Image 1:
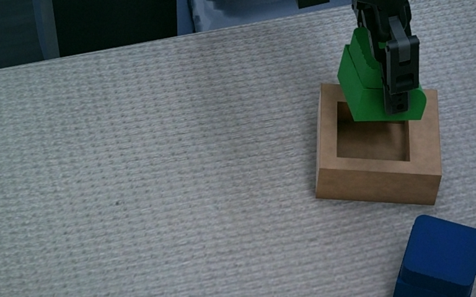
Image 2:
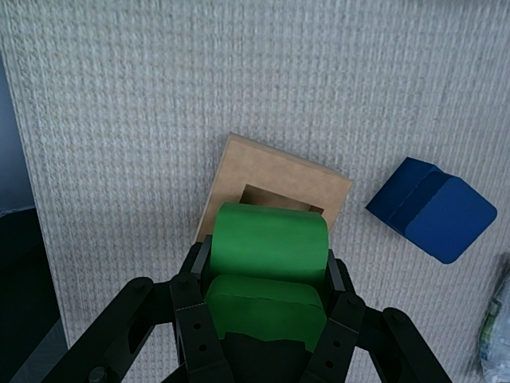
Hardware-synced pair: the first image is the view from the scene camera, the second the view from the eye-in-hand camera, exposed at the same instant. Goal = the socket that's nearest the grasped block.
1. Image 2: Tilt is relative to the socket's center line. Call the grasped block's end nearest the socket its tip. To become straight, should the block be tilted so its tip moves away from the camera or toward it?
It should be tilted so its tip moves toward the camera.

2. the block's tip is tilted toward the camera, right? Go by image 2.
no

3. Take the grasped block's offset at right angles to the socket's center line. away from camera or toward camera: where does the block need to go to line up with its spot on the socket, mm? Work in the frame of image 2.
away from camera, 6.5 mm

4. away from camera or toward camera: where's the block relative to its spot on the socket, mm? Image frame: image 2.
toward camera, 6.5 mm

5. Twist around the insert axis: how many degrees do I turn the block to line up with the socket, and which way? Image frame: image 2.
13°, clockwise

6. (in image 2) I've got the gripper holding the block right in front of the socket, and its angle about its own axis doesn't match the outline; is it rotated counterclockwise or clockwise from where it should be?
It's rotated 13° counterclockwise from where it should be.

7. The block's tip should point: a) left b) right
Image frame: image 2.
a

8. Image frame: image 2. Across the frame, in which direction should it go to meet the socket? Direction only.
right

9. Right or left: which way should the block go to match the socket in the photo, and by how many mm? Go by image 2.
Right, 7.3 mm
